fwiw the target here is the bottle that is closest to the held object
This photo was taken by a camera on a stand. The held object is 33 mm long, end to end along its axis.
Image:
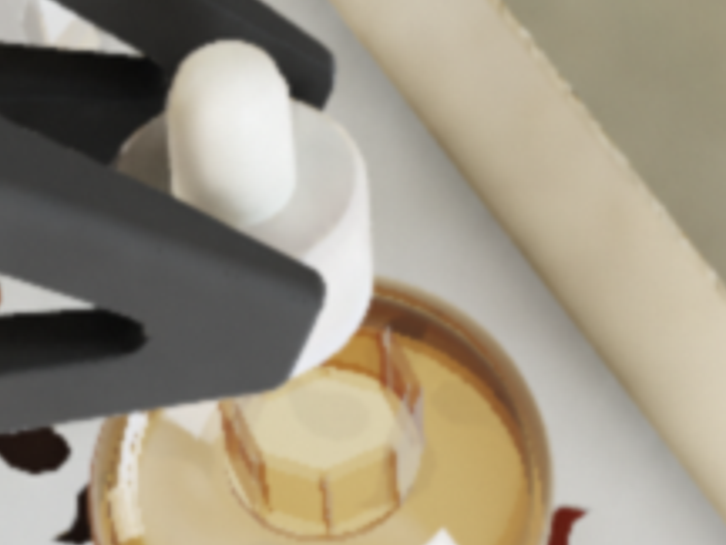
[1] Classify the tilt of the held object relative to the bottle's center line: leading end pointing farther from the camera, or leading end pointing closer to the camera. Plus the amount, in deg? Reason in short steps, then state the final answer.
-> Leading end at (243, 286)
30 mm back along its center line: (210, 70)
If it were straight, that would be at (224, 123)
The difference has a component of 58.2 px farther from the camera
At about 9.75 px/mm, that's 58.2 / 9.75 = 6.0 mm
Its rear end leans asin(6.0 / 30) = 12° that way, so its leading end points closer to the camera
Final answer: Closer, 12 degrees
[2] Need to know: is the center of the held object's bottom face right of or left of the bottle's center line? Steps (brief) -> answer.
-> Leading end at (243, 286), bottle at (320, 392)
Gap along the axis ≈ 22.4 mm
Pushed straight on, it lands at (255, 393)
Its miss has a component of 65.3 px left
Scale that way ≈ 10.15 px/mm
Offset = 65.3 / 10.15 = 6.4 mm
Final answer: Left
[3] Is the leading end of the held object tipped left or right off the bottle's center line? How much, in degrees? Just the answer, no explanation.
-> Right, 2 degrees
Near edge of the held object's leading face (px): (251, 388)
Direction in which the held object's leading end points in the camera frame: [0.00, 0.65, 0.76]
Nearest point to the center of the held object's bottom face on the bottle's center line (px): (312, 285)
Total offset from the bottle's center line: 6.5 mm
